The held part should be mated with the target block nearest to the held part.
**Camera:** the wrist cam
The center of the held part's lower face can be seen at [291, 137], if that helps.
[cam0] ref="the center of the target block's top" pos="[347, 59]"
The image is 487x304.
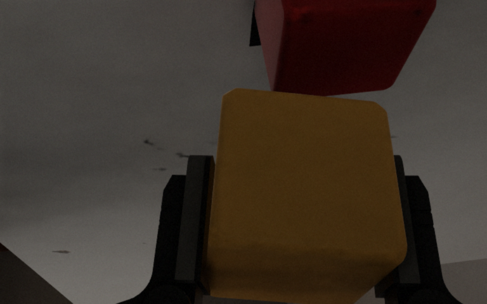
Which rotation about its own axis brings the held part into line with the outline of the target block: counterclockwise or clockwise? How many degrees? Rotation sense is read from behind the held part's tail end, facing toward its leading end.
Counterclockwise, 4°

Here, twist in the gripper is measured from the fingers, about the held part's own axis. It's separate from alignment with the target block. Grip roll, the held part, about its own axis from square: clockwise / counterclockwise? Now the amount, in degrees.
Clockwise, 8°

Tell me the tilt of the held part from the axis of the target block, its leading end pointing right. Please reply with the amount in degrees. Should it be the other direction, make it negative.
9

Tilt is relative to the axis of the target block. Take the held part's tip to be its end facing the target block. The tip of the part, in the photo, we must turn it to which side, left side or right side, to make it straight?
left

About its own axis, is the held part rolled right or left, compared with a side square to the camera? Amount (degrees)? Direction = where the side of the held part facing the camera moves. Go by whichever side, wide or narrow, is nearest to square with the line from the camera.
Right, 11°

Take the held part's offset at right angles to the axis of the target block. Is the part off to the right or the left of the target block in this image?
The left

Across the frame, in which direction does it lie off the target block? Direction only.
left

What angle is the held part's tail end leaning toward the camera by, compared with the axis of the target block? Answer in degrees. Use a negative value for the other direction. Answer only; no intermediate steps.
9

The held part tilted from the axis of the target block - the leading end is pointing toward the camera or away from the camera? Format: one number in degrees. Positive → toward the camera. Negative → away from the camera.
-9

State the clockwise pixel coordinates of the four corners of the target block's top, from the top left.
[287, 15], [442, 2], [391, 91], [273, 103]

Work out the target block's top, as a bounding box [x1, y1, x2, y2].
[273, 2, 442, 103]

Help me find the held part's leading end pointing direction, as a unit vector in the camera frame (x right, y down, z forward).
[0.05, -0.84, 0.54]

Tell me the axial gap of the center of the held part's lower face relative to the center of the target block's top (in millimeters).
23.5 mm

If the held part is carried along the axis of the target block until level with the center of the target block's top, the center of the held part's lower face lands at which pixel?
[278, 79]
